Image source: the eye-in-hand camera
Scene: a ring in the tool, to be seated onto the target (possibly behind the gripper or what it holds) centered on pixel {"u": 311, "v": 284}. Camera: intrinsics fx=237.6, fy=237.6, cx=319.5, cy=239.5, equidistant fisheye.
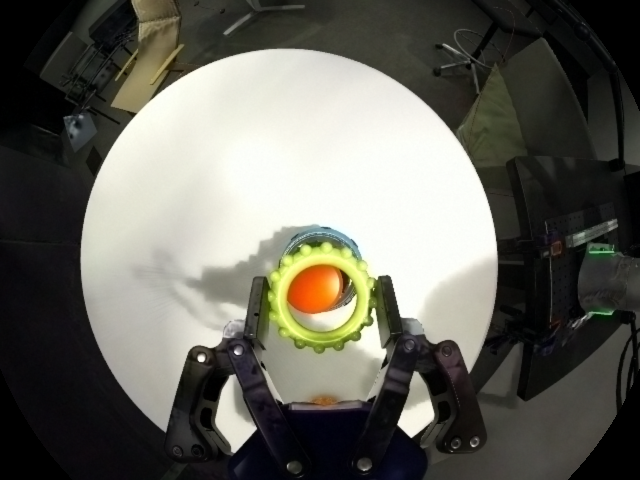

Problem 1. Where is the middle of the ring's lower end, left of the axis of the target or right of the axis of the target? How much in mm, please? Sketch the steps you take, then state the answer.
Leading end at (321, 297), target at (311, 284)
Gap along the axis ≈ 3.6 mm
Pushed straight on, it lands at (322, 296)
Its miss has a component of 10.7 px right
Scale that way ≈ 1.56 px/mm
Offset = 10.7 / 1.56 = 6.9 mm
Final answer: right, 6.9 mm

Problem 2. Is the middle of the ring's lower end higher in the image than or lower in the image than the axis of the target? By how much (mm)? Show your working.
Leading end at (321, 297), target at (311, 284)
Gap along the axis ≈ 3.6 mm
Pushed straight on, it lands at (322, 296)
Its miss has a component of 11.1 px down in the image
Scale that way ≈ 1.53 px/mm
Offset = 11.1 / 1.53 = 7.3 mm
Final answer: lower, 7.3 mm

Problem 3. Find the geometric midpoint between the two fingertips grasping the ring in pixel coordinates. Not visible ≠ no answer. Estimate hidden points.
(321, 276)

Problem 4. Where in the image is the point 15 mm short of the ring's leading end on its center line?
(322, 301)

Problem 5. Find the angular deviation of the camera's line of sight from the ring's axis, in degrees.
11 deg

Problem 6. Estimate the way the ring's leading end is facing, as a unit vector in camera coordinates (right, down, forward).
[-0.03, 0.06, 1.00]

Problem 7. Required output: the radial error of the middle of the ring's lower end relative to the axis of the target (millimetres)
10.0 mm
